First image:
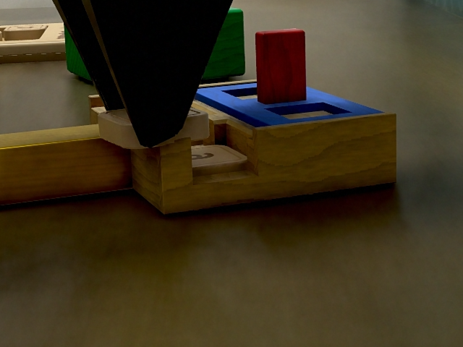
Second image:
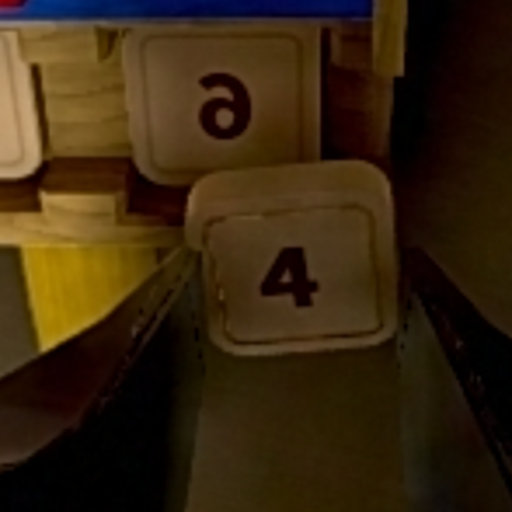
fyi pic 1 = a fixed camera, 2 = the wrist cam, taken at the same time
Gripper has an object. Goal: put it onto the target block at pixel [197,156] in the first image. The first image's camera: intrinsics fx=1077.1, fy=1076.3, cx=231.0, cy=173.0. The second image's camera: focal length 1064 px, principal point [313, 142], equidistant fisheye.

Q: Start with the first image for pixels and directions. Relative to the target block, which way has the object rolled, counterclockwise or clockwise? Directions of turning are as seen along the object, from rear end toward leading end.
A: Counterclockwise
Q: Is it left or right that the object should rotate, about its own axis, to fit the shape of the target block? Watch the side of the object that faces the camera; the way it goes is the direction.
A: Left
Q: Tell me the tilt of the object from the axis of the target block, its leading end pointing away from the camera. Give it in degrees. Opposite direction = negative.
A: -1
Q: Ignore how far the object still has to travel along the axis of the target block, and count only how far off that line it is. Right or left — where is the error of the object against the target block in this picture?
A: Left
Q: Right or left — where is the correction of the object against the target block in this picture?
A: Right
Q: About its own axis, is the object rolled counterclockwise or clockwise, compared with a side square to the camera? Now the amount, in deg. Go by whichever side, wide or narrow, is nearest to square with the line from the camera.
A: Counterclockwise, 23 degrees
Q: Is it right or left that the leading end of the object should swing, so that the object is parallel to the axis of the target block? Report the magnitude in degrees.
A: 0 degrees
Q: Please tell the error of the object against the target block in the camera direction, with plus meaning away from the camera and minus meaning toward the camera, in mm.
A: -15.1 mm
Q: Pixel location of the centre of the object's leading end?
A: [153, 137]
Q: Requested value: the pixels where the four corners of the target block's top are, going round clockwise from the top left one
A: [142, 152], [223, 143], [255, 160], [169, 170]
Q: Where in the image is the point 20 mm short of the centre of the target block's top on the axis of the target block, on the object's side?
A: [194, 94]
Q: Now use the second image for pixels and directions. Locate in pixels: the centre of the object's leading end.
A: [296, 245]
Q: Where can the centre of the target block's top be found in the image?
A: [223, 105]
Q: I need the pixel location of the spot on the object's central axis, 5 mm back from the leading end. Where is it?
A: [295, 267]
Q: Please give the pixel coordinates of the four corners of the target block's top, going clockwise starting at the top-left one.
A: [116, 16], [322, 14], [322, 188], [134, 188]
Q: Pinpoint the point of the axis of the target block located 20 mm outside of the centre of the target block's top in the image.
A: [212, 182]
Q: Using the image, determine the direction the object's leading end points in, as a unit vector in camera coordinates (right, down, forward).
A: [0.01, -0.52, 0.86]
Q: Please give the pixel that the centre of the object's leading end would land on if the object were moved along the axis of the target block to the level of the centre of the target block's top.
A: [297, 205]
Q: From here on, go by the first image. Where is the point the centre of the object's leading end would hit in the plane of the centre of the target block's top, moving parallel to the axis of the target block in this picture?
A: [155, 169]
